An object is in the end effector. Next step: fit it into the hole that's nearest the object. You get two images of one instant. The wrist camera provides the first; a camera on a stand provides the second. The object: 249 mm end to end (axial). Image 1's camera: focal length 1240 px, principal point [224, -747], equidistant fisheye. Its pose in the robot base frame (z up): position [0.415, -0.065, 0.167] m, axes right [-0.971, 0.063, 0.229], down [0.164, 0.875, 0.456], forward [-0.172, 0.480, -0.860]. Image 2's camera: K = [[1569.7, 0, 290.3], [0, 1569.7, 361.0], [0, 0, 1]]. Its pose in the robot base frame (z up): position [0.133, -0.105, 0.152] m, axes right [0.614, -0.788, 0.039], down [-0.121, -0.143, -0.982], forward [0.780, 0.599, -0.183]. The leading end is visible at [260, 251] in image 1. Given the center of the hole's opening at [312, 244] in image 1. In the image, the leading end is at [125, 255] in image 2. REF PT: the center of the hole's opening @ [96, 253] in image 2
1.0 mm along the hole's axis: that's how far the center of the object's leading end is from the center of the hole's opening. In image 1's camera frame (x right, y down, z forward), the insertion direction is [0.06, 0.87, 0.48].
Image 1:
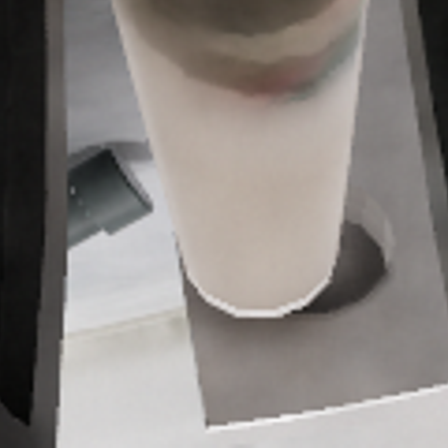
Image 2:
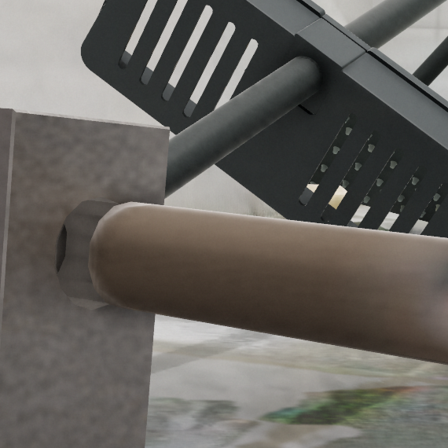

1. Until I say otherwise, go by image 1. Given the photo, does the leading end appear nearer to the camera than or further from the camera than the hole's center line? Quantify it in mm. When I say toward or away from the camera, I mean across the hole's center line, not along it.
Nearer, 0.7 mm
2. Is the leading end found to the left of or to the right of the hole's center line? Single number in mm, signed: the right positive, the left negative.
-8.9
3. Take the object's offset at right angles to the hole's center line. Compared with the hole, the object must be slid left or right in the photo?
Right
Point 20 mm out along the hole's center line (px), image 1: [312, 214]
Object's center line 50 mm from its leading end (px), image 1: [243, 164]
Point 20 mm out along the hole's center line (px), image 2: [158, 262]
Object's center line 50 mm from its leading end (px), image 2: [288, 277]
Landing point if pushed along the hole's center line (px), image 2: [122, 254]
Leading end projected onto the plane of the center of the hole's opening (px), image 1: [260, 252]
